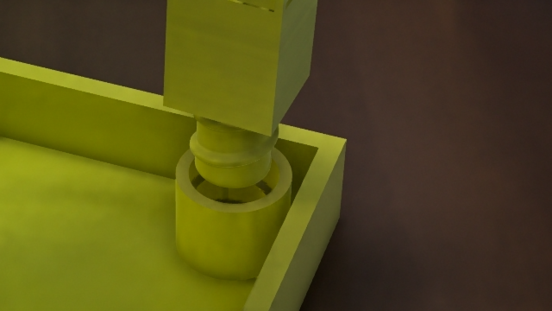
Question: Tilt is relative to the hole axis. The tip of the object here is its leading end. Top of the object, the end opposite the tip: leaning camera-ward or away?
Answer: Away
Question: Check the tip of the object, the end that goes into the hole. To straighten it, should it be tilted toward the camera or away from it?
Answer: Away from it
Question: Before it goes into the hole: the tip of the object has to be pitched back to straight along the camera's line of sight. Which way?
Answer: Away from the lens
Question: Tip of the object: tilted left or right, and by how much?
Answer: Left by 2°
